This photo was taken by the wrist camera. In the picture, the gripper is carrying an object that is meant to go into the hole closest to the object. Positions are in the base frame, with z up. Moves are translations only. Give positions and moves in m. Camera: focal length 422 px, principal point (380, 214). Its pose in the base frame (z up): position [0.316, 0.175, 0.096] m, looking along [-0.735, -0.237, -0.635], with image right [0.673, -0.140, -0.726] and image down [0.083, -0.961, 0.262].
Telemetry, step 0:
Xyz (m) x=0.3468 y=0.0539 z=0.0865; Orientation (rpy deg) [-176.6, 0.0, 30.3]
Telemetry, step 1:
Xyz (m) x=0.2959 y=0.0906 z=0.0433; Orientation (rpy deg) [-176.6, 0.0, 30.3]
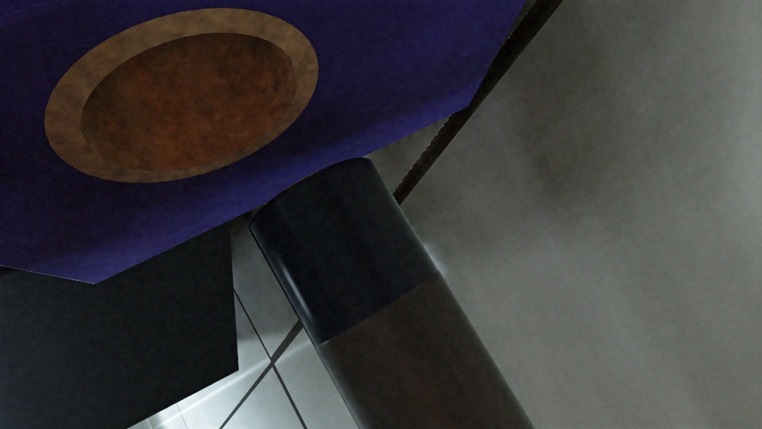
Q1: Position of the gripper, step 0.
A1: x=0.3468 y=0.0539 z=0.0865

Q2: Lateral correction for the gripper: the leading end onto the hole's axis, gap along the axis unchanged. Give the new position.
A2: x=0.3042 y=0.0959 z=0.0592

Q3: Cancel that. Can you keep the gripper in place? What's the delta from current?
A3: x=0.0000 y=0.0000 z=0.0000
